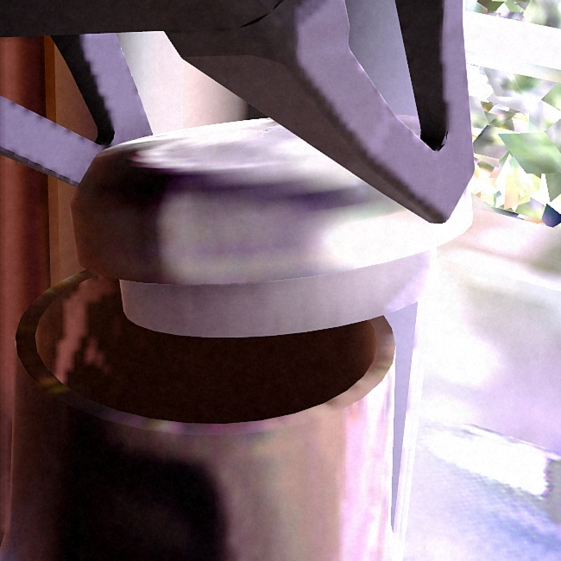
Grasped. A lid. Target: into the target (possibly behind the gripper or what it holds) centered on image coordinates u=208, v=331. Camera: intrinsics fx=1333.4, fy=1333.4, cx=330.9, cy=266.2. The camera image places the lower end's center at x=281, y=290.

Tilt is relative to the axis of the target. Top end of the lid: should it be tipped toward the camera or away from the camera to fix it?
toward
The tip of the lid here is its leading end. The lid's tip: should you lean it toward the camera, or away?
away
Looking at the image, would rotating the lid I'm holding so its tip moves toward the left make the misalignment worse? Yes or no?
No
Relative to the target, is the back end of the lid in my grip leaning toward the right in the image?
No
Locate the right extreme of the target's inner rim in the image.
x=377, y=338
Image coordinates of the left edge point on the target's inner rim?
x=36, y=324
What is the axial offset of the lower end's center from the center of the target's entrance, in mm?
11
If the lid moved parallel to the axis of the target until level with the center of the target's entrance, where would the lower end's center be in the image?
x=278, y=334
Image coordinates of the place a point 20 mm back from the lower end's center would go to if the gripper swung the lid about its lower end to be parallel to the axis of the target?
x=286, y=202
